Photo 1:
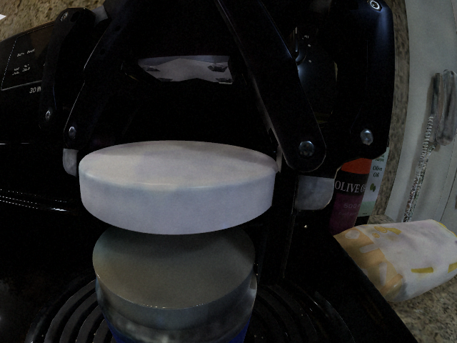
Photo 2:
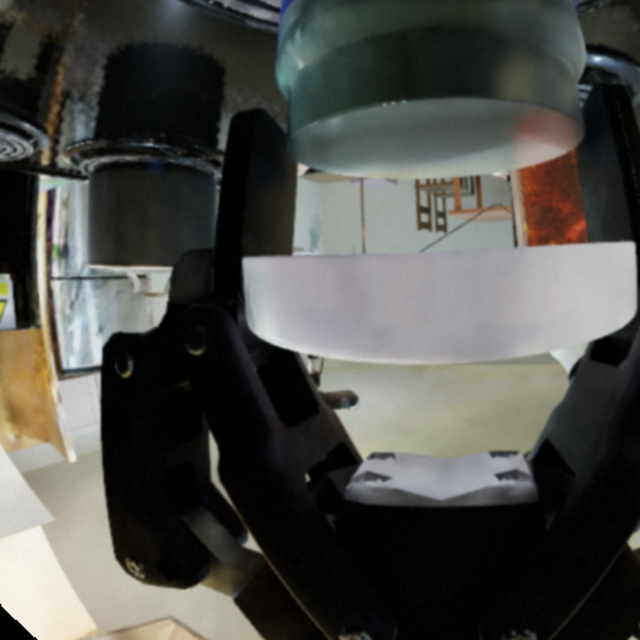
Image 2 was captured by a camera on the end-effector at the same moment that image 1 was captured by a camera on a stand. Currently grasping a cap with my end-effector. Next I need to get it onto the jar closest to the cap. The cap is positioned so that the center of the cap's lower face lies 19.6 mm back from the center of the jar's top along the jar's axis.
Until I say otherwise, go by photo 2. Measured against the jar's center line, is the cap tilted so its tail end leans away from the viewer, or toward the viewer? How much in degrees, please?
Toward, 1.4 degrees
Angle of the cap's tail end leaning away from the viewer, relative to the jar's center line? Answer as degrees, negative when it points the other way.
-1.4
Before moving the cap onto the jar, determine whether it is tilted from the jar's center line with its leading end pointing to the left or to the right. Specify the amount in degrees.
Right, 1.0 degrees
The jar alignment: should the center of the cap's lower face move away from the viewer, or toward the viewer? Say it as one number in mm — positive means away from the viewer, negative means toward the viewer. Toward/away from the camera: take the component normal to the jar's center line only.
7.4
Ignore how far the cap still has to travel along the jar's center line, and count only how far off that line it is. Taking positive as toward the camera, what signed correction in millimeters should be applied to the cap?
-7.4 mm
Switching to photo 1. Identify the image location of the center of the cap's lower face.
[178, 185]
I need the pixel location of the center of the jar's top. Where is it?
[173, 243]
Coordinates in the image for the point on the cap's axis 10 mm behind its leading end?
[178, 157]
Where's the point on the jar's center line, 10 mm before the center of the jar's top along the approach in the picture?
[171, 219]
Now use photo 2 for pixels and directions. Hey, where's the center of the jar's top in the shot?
[435, 153]
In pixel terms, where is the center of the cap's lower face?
[437, 252]
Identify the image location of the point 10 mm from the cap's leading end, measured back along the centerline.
[438, 309]
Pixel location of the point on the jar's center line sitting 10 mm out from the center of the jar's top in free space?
[437, 203]
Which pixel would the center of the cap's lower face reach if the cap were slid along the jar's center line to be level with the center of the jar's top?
[432, 144]
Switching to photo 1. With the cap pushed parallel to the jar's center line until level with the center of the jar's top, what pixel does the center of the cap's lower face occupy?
[179, 232]
